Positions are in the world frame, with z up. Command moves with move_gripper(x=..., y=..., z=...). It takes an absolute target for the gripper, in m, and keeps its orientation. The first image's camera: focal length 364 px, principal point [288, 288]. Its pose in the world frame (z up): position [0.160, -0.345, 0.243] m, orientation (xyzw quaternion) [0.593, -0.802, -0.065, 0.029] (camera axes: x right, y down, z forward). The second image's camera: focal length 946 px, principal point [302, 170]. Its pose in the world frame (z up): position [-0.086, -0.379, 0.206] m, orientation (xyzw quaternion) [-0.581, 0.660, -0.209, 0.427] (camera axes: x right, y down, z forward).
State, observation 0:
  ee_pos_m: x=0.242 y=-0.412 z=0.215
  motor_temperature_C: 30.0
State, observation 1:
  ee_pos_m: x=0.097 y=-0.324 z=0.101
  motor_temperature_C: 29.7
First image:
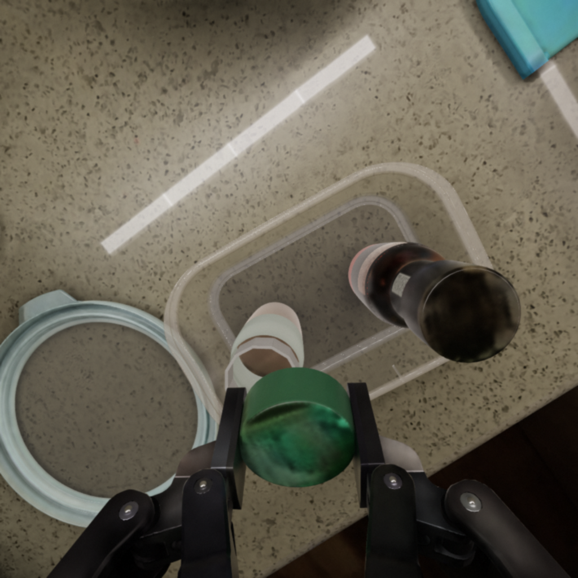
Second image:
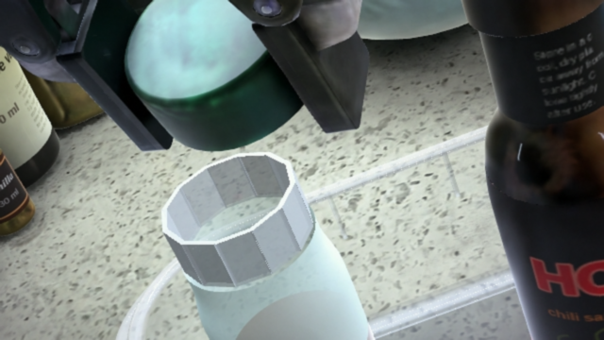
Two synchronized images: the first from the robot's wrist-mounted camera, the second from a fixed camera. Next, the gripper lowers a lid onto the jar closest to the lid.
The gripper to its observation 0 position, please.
move_gripper(x=0.242, y=-0.412, z=0.215)
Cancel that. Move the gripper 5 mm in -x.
move_gripper(x=0.092, y=-0.324, z=0.101)
